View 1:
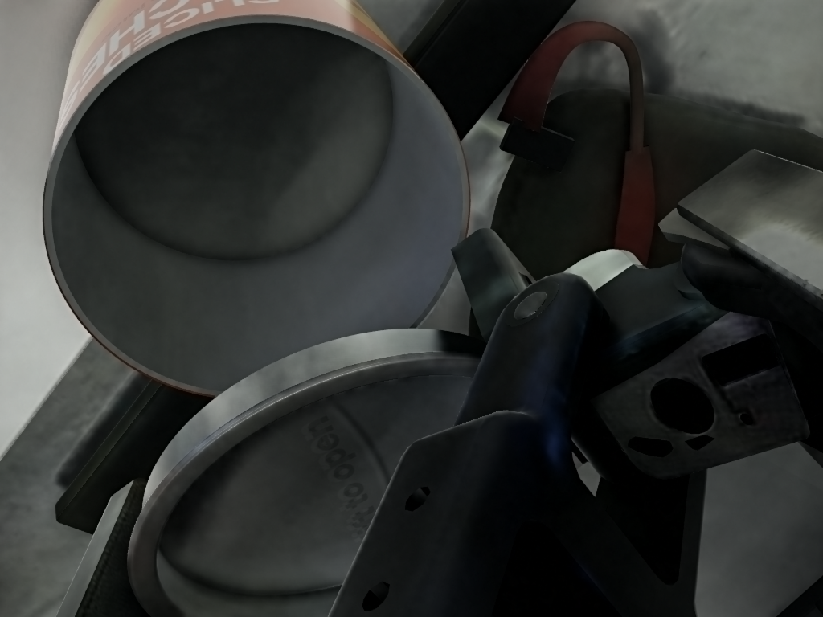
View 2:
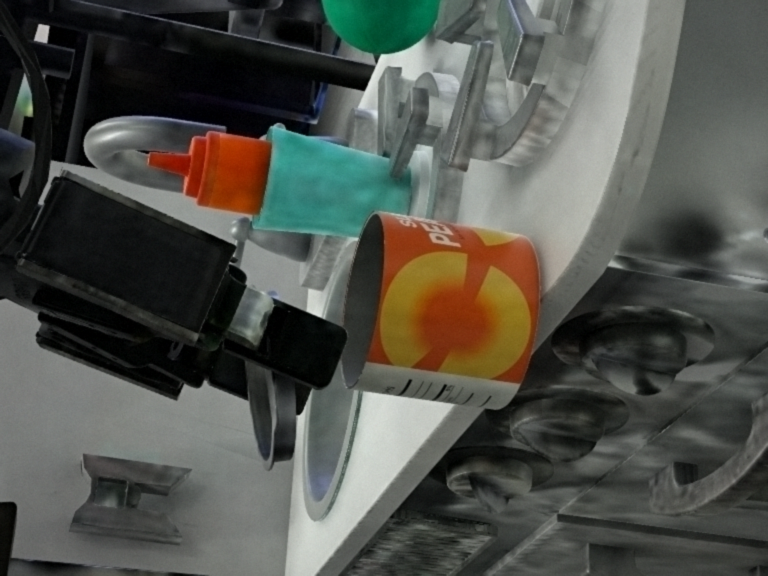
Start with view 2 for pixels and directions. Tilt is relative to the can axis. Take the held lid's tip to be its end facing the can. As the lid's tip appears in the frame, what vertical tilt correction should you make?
Tip tilted down

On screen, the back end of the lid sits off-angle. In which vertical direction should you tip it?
Up

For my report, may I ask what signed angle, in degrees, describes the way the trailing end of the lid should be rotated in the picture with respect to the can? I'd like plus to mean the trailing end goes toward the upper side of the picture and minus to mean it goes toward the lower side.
+14°

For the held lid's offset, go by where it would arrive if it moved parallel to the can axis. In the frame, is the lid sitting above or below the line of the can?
Below

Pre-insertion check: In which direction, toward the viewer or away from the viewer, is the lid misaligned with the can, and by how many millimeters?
Away from the viewer, 6.0 mm
